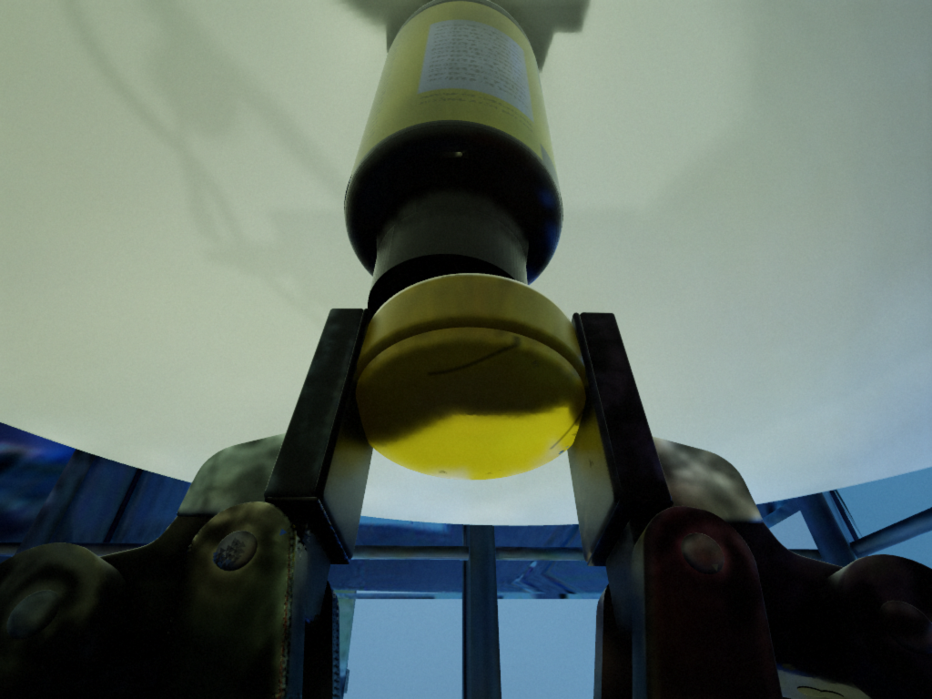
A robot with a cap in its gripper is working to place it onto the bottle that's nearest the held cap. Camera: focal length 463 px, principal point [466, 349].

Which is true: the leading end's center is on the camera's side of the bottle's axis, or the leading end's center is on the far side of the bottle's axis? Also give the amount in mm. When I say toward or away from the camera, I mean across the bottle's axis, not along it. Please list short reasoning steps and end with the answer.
Leading end at [470, 359], bottle at [449, 316]
Gap along the axis ≈ 8.6 mm
Pushed straight on, it lands at [470, 325]
Its miss has a component of 8.0 px away from the camera
Scale that way ≈ 3.33 px/mm
Offset = 8.0 / 3.33 = 2.4 mm
=> far side, 2.4 mm

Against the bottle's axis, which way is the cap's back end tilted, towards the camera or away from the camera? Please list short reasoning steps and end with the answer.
Leading end at [470, 359]
10 mm back along its center line: [469, 401]
If it were straight, that would be at [470, 405]
The difference has a component of 3.5 px towards the camera
At about 2.97 px/mm, that's 3.5 / 2.97 = 1.2 mm
Its back end leans asin(1.2 / 10) = 7° that way, so its leading end points away from the camera
=> towards

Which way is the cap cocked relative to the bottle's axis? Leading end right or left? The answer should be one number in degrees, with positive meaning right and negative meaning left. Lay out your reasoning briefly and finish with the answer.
Leading end at [470, 359]
10 mm back along its center line: [469, 401]
If it were straight, that would be at [470, 405]
The difference has a component of 0.4 px left
At about 5.72 px/mm, that's 0.4 / 5.72 = 0.1 mm
Its back end leans asin(0.1 / 10) = 1° that way, so its leading end points right
=> 1

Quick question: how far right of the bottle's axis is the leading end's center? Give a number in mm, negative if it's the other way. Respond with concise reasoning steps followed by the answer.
Leading end at [470, 359], bottle at [449, 316]
Gap along the axis ≈ 8.6 mm
Pushed straight on, it lands at [470, 325]
Its miss has a component of 21.8 px right
Scale that way ≈ 5.05 px/mm
Offset = 21.8 / 5.05 = 4.3 mm
=> 4.3
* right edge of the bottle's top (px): [530, 318]
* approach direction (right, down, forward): [0.01, -0.79, 0.61]
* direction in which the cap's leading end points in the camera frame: [0.02, -0.71, 0.70]
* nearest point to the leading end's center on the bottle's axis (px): [447, 351]
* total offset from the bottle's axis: 4.9 mm
